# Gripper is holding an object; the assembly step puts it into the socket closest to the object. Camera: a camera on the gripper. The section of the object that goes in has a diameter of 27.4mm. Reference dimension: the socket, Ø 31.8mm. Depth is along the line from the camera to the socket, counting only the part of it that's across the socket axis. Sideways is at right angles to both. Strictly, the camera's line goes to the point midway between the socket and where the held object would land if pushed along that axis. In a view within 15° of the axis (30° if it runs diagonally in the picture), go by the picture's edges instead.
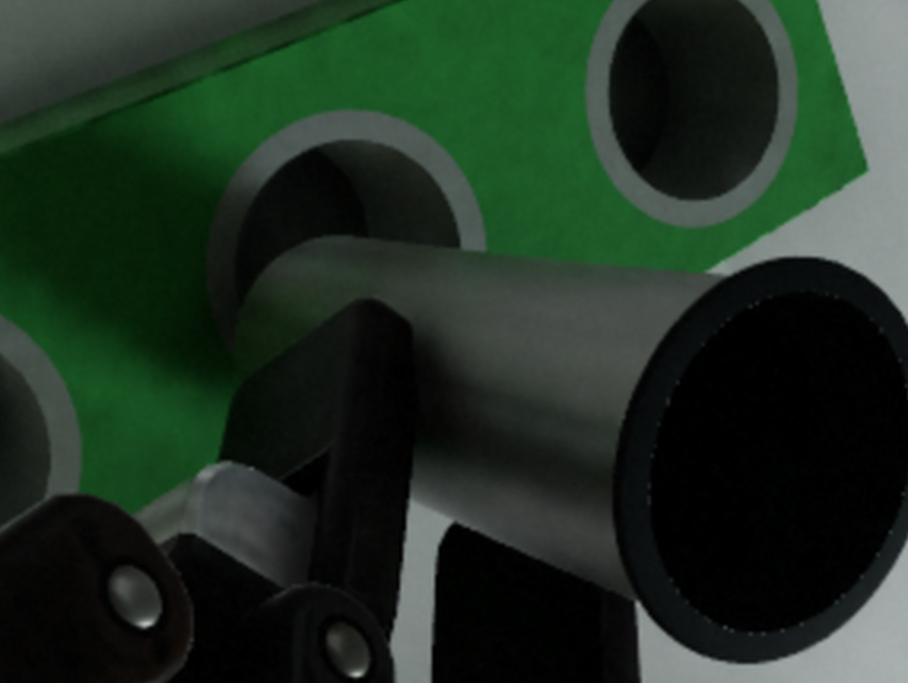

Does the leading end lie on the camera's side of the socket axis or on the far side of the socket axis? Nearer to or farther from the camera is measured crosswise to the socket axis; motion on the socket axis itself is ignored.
camera's side

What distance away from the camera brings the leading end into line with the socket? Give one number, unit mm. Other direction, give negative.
2.8

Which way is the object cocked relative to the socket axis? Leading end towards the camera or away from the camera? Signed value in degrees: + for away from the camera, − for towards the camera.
0

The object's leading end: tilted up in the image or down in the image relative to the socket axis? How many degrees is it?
0°

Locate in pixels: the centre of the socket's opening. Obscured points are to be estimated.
(352, 263)

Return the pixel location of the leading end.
(333, 343)

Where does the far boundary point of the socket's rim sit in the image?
(457, 291)

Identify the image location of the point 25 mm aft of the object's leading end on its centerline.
(433, 372)

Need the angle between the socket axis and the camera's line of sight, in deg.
26

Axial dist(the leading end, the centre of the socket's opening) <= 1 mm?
no

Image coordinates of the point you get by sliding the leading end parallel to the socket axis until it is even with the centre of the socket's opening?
(313, 336)

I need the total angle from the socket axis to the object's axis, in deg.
0
